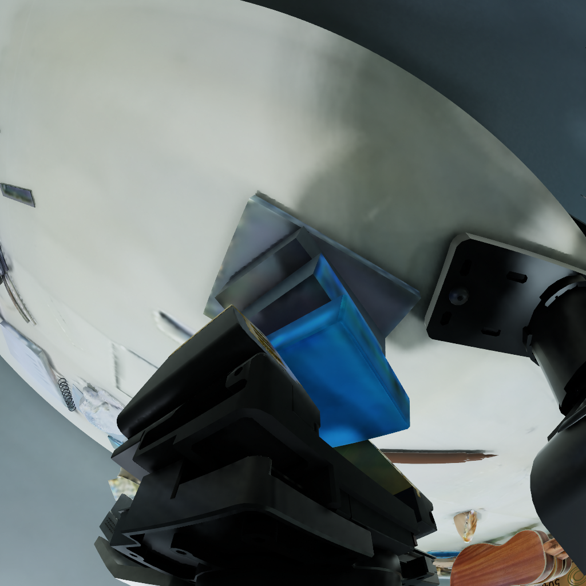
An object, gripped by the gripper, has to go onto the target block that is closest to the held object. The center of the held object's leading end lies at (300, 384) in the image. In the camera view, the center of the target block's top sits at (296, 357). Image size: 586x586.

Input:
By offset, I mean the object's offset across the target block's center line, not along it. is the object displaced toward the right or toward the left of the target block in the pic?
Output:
toward the right

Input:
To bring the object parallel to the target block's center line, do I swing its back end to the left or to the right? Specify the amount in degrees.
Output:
right, 1.1°

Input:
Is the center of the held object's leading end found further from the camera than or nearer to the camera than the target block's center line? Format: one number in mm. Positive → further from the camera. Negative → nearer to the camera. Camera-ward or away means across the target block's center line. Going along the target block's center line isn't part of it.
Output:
4.6

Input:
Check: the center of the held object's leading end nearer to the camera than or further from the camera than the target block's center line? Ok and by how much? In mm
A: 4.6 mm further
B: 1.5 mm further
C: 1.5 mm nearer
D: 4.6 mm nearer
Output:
A
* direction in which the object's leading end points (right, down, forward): [0.25, -0.50, 0.83]
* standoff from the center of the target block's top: 13.4 mm
